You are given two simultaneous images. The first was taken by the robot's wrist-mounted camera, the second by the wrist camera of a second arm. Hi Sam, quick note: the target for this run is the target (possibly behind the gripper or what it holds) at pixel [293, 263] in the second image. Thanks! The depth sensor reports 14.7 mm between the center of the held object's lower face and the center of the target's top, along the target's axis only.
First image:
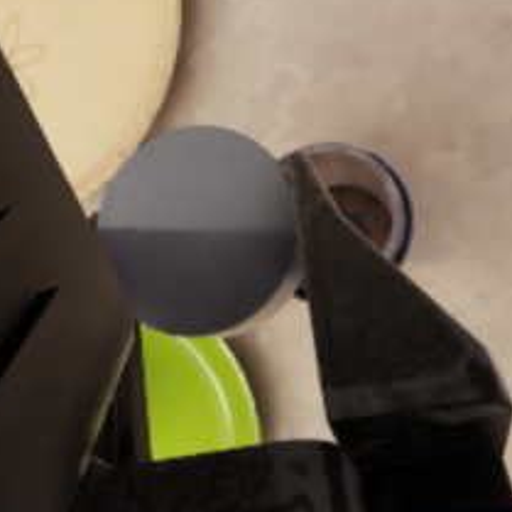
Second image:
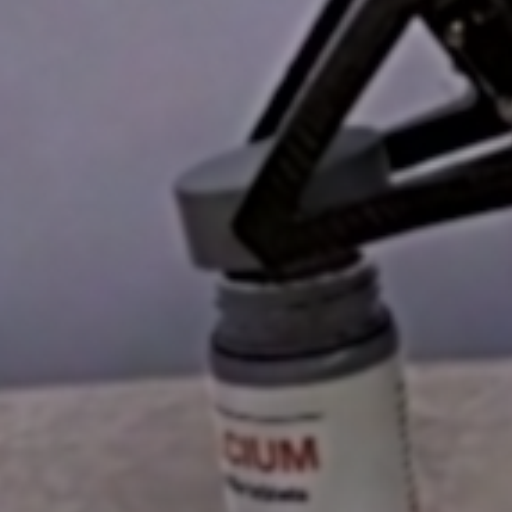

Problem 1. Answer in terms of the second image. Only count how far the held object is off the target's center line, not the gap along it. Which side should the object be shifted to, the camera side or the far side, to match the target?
The far side, 27.0 mm.
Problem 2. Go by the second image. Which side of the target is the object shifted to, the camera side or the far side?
The camera side, 27.0 mm.
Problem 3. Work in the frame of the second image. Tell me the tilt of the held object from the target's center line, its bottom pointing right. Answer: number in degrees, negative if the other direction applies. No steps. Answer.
7
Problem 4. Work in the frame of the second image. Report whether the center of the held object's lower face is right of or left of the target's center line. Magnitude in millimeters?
Right, 0.7 mm
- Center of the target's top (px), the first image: (323, 218)
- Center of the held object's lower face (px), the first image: (214, 241)
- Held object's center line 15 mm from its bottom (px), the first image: (194, 230)
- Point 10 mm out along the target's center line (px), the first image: (320, 214)
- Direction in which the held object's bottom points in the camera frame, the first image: [0.30, 0.11, 0.95]
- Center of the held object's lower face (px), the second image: (293, 231)
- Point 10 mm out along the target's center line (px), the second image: (289, 224)
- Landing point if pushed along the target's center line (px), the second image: (300, 293)
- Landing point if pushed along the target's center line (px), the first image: (228, 243)
